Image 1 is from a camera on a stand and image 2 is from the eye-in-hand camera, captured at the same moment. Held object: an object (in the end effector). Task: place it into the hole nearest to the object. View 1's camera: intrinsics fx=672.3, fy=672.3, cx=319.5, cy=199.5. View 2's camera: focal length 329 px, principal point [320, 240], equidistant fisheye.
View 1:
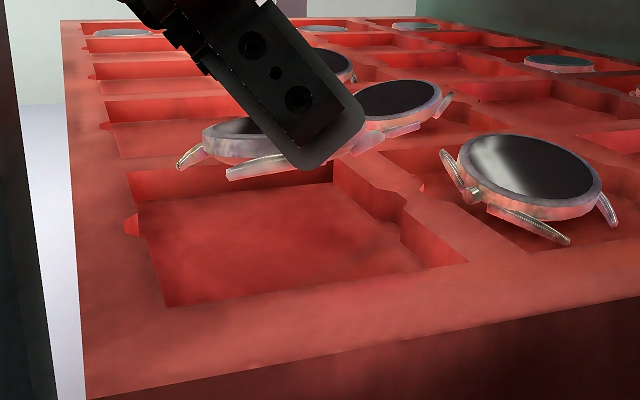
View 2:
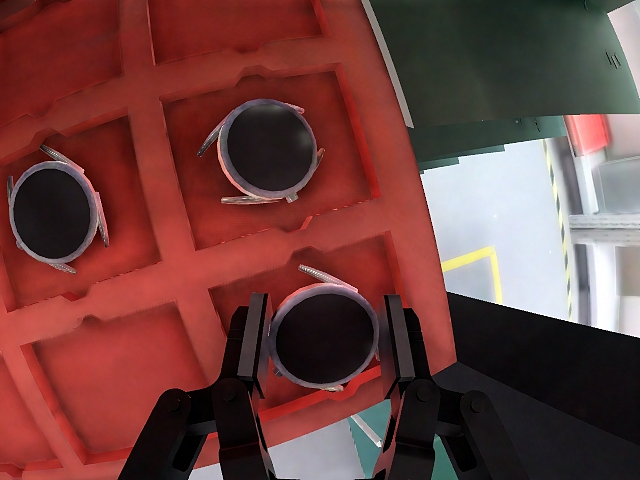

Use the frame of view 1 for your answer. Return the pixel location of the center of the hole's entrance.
[272, 210]
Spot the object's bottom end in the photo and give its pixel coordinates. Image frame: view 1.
[287, 158]
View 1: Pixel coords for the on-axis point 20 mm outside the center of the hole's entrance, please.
[272, 142]
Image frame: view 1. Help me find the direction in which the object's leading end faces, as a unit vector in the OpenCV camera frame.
[0.07, 0.96, 0.25]
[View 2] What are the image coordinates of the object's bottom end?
[321, 331]
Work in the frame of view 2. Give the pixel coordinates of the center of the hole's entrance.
[325, 330]
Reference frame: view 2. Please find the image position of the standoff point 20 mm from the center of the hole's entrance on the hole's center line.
[340, 343]
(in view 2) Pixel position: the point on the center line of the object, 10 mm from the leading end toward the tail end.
[325, 340]
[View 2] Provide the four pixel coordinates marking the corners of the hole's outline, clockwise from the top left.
[203, 279], [388, 221], [419, 363], [262, 429]
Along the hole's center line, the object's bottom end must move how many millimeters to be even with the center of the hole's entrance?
14 mm
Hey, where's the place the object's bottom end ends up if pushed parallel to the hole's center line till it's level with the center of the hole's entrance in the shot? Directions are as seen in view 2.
[312, 323]
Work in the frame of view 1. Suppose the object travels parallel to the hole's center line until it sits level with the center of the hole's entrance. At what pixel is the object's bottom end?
[286, 202]
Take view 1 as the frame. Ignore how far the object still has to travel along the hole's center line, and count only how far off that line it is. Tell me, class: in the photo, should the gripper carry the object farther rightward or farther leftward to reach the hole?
It should carry it farther leftward.
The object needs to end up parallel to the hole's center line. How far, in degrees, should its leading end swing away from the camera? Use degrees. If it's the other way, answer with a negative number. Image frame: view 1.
6
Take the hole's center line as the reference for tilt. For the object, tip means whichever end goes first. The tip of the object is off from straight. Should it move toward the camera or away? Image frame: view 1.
away
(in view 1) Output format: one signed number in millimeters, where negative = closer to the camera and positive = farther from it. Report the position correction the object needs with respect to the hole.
-6
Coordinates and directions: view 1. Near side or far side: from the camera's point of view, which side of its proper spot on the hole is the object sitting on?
Far side
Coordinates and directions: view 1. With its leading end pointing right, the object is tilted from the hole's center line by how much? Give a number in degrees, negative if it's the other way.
5
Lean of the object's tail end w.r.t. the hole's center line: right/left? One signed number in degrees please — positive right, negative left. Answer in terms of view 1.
-5
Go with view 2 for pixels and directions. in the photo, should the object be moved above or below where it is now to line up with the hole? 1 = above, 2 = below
2
